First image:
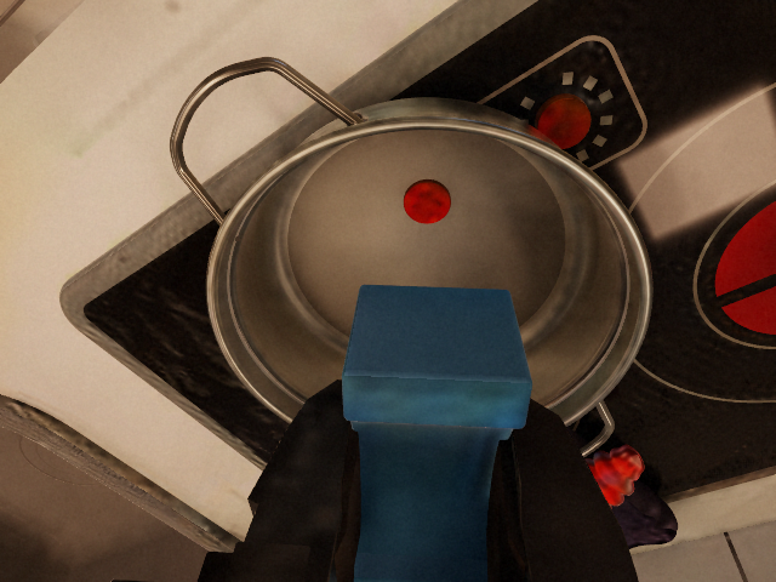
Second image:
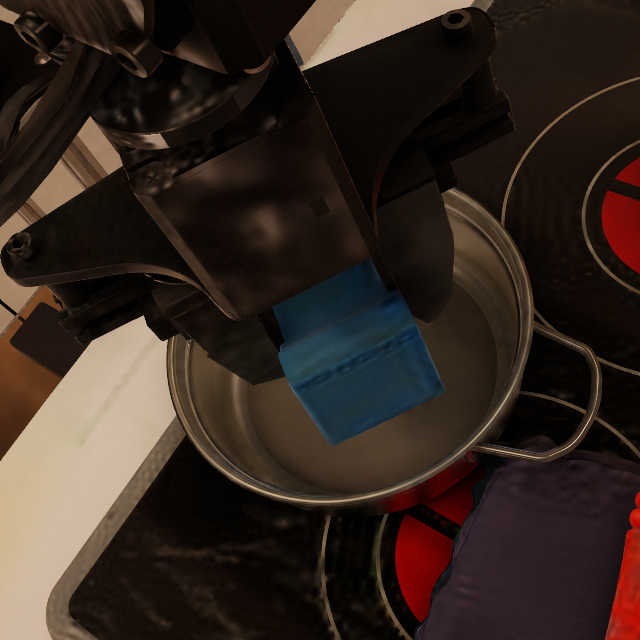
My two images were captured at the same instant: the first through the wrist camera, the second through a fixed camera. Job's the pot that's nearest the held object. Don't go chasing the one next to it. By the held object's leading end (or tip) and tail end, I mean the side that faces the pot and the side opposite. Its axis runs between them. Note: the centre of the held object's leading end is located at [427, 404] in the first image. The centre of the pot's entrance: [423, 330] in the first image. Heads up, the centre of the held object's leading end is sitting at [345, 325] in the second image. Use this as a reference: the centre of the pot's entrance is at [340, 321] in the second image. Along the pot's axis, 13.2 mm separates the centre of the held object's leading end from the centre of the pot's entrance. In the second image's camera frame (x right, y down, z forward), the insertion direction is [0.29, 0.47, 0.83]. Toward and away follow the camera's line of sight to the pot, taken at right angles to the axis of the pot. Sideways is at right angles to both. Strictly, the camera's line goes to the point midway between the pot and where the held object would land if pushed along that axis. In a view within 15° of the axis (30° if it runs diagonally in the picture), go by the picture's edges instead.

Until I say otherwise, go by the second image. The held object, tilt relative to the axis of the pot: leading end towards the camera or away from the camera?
Towards
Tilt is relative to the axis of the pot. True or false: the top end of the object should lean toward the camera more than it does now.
True
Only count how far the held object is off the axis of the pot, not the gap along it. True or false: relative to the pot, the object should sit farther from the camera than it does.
True
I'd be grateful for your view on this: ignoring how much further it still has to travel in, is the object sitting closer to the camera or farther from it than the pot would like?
closer
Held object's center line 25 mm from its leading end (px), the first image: [428, 498]
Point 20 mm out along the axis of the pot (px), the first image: [421, 396]
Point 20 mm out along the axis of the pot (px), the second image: [318, 283]
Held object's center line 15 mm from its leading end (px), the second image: [326, 289]
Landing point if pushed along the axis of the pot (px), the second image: [359, 349]
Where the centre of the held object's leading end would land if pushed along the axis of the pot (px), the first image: [428, 362]
